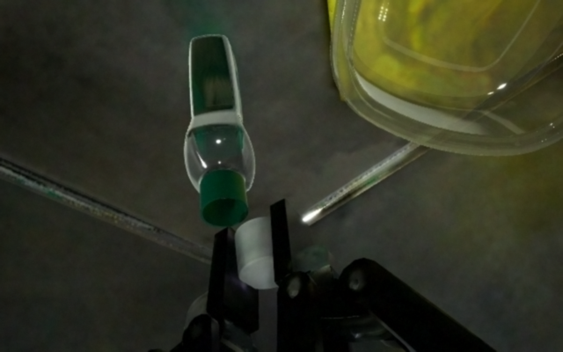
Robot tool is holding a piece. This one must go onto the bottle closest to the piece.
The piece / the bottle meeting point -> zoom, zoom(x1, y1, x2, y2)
zoom(160, 130, 350, 320)
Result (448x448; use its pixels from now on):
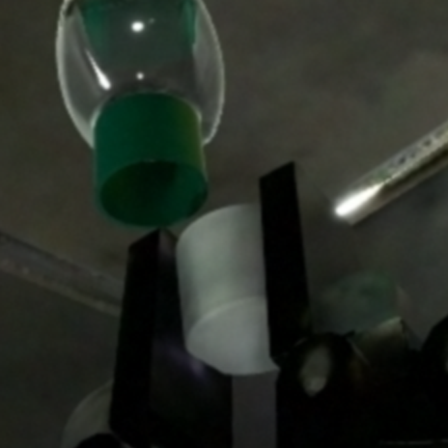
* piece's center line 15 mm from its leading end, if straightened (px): (253, 320)
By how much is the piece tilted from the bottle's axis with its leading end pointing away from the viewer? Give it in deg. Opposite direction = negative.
1
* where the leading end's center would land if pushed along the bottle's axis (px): (233, 193)
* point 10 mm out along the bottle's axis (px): (155, 239)
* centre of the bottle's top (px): (152, 194)
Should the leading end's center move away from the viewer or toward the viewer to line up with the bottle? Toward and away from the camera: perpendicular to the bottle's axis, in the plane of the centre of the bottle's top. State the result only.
toward
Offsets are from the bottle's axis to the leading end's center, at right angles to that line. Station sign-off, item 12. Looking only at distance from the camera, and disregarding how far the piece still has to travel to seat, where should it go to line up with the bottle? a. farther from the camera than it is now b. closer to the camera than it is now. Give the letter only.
b
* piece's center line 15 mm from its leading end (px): (253, 319)
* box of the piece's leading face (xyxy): [175, 203, 305, 283]
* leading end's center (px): (241, 245)
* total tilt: 1°
